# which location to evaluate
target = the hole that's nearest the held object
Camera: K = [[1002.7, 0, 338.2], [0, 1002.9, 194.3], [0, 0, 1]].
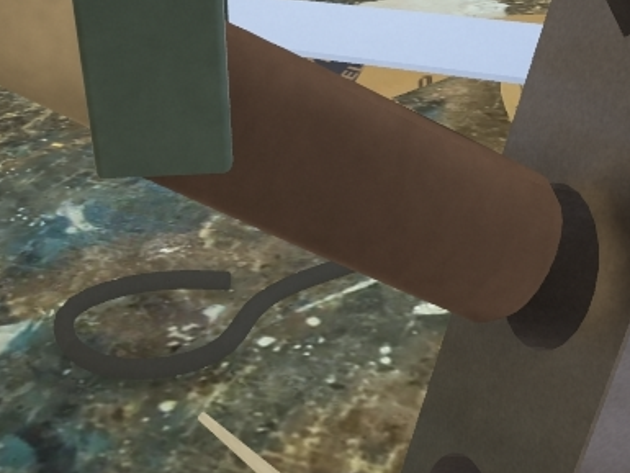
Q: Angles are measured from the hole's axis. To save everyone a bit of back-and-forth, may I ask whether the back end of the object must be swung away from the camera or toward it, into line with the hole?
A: Toward

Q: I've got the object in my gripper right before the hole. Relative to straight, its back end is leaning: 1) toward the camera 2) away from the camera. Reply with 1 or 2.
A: 2

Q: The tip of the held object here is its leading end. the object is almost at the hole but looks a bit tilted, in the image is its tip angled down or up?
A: its tip is angled down.

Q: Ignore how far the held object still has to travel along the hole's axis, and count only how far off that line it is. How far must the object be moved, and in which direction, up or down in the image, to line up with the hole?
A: 2.0 mm down

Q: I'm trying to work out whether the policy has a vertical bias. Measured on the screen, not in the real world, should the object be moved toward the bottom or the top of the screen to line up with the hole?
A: Bottom

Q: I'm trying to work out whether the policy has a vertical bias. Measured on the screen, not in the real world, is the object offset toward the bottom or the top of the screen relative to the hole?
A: Top
